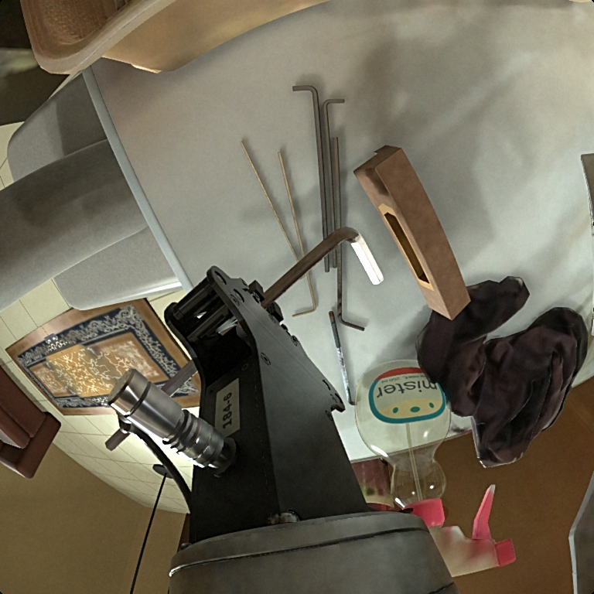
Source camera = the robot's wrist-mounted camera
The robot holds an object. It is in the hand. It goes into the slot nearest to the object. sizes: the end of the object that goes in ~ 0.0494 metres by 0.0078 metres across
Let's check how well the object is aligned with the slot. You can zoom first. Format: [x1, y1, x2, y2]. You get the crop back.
[270, 160, 470, 360]
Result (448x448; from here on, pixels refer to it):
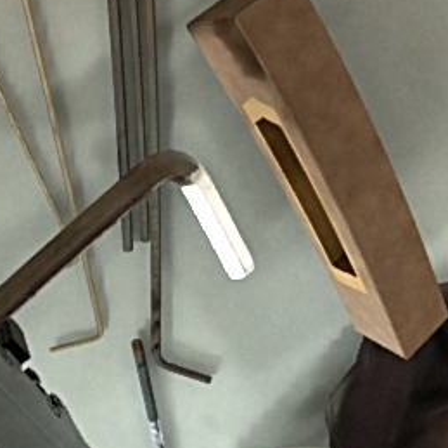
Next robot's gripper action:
Tilt the object's back end 2° toward the top of the picture and 4° further from the camera, pivoting on its leading end. Shift the object 16.6 mm toward the bottom of the picture and 21.5 mm nearer to the camera. Then slide it straight in.
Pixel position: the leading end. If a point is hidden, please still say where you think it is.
(221, 197)
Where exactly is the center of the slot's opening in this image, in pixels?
(308, 199)
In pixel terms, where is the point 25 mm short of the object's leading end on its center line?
(161, 251)
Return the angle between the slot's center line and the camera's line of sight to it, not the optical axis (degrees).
67°
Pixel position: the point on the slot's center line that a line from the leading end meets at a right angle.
(277, 227)
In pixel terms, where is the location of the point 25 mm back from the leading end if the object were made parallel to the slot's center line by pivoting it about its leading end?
(158, 250)
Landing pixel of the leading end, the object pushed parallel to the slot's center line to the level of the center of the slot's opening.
(250, 172)
